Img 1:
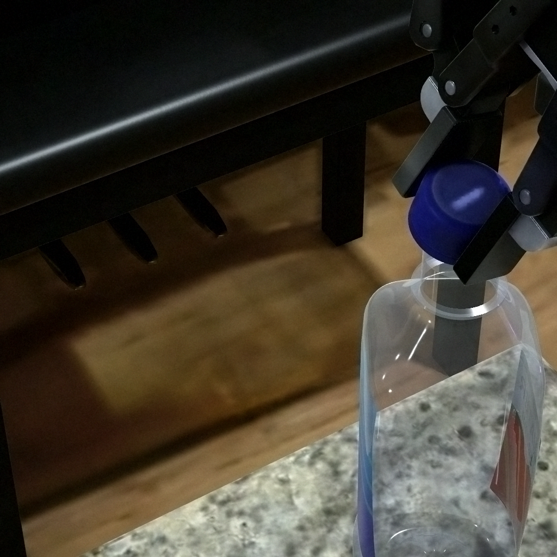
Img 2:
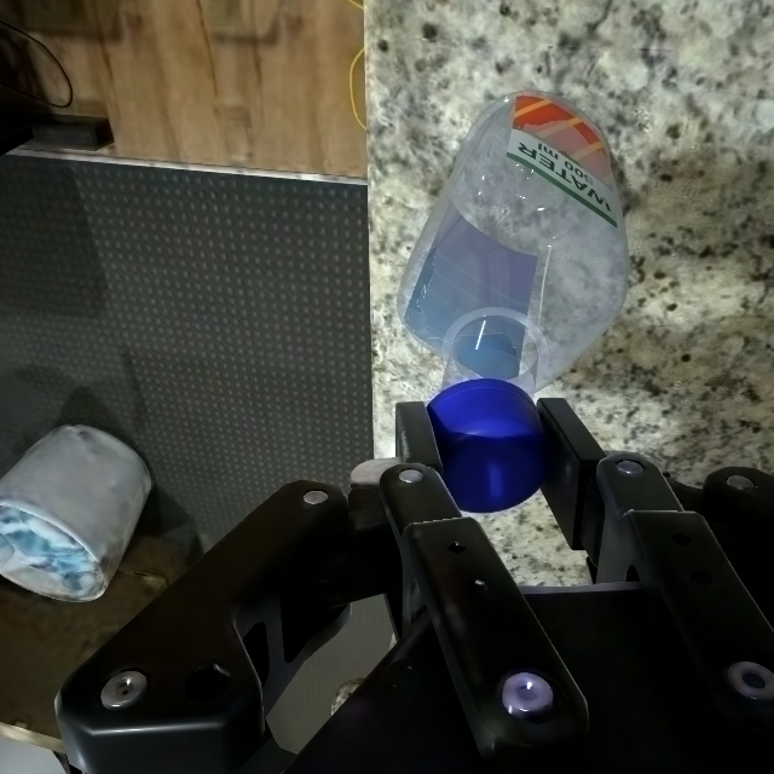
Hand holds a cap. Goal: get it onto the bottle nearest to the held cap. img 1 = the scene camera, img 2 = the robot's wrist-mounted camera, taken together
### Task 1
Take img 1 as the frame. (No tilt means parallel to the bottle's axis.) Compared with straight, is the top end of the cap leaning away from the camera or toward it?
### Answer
Toward
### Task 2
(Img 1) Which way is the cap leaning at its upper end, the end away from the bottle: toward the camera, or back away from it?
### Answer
Toward the camera
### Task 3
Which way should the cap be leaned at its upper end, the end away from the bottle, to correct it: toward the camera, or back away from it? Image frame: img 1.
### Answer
Back away from it
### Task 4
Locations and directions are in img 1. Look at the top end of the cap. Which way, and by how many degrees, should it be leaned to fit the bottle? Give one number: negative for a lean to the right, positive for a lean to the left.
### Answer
+12.1°
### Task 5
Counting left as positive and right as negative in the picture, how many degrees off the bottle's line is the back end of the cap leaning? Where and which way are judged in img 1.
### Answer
-12.1°
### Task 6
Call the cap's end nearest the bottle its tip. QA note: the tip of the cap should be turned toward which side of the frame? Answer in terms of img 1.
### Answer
Right
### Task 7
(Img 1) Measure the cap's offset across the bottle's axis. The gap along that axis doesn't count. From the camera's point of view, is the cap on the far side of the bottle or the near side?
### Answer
The near side
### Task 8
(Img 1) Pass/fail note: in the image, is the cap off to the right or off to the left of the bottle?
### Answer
Off to the left
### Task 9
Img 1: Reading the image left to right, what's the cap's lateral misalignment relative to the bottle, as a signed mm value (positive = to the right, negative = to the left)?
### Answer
-3.0 mm
